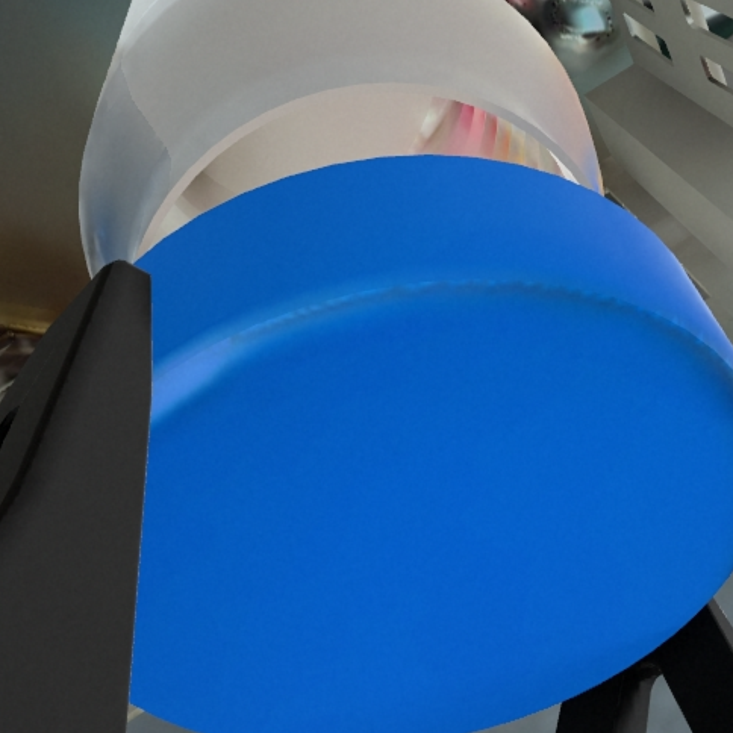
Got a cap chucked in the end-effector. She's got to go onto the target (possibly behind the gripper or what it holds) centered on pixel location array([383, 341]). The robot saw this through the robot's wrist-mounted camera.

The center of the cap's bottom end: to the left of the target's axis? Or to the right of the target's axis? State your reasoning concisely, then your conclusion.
Leading end at (395, 456), target at (383, 341)
Gap along the axis ≈ 28.5 mm
Pushed straight on, it lands at (363, 342)
Its miss has a component of 19.8 px to the left
Scale that way ≈ 6.91 px/mm
Offset = 19.8 / 6.91 = 2.9 mm
Answer: Left
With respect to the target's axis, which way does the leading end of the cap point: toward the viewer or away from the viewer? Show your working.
If it were straight, the cap would be seen about 37° from end-on
It's seen about 47° from end-on
Its rear end leans 47 - 37 = 10° away from the viewer, so its leading end points toward the viewer
Answer: Toward
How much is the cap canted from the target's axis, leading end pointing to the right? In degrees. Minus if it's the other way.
+3
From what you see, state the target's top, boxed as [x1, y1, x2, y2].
[124, 83, 621, 533]
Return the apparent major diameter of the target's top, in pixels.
502 px
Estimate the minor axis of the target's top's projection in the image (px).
442 px
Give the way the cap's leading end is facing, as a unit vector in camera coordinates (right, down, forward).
[-0.17, -0.71, 0.68]
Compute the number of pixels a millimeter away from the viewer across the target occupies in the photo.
6.0
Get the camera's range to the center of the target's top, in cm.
13.7 cm
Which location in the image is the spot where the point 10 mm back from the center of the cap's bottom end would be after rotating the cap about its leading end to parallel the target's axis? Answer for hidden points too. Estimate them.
(409, 507)
